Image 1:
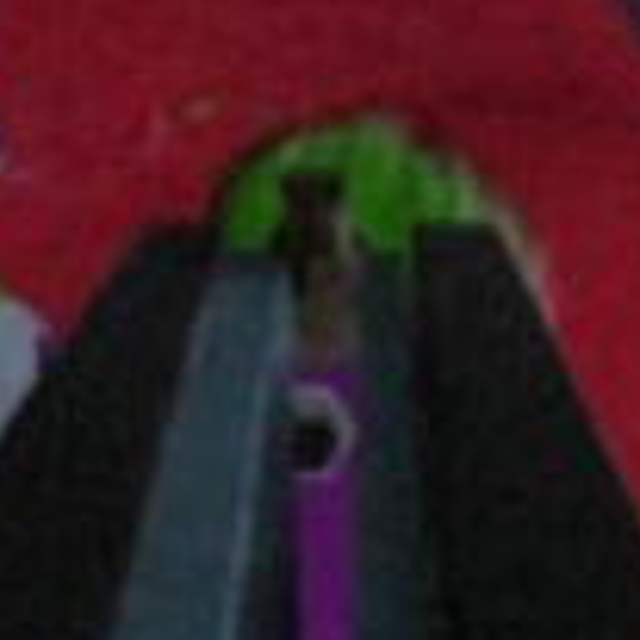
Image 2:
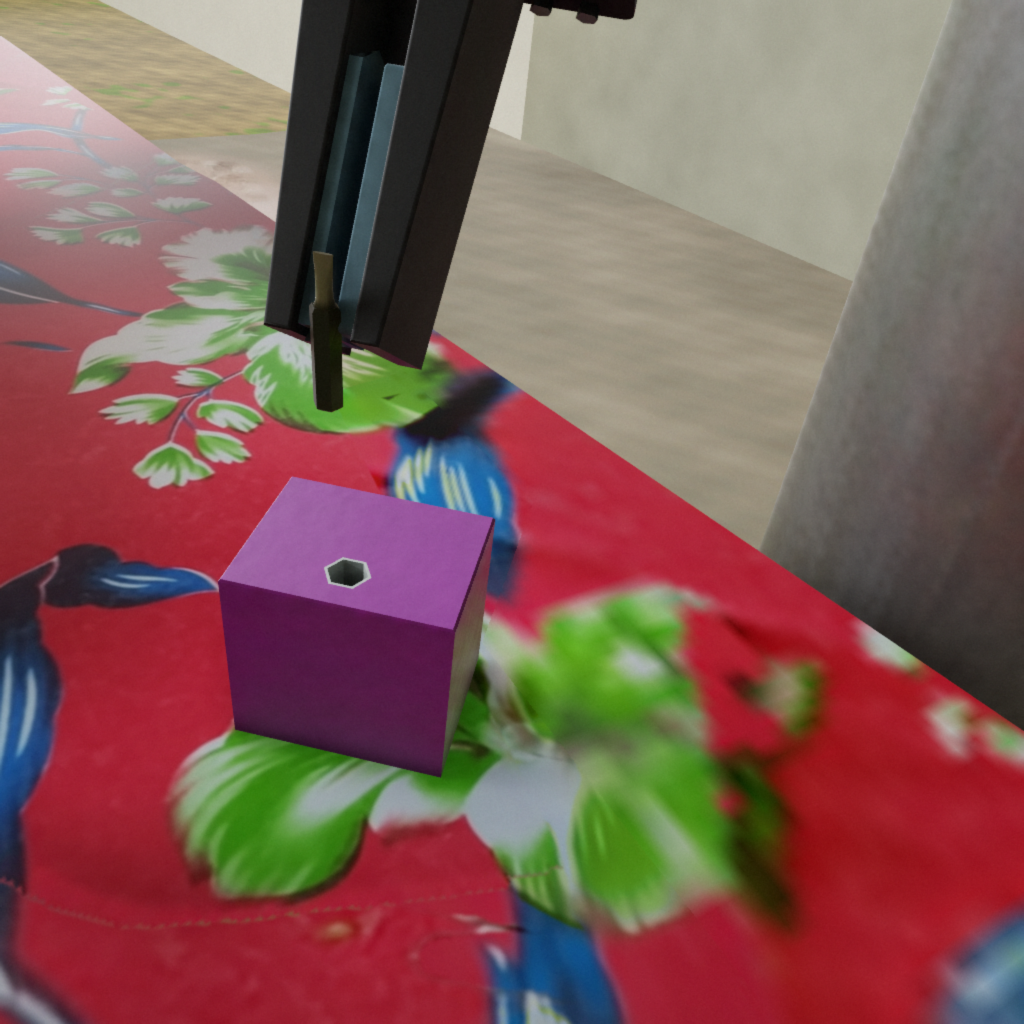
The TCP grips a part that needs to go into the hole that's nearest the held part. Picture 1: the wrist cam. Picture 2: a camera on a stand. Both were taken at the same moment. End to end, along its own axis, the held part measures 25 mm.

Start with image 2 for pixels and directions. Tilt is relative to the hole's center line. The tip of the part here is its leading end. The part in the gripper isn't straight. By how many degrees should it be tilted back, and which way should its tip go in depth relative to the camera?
4°, tip toward the camera
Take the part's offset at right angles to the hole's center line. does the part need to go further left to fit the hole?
no
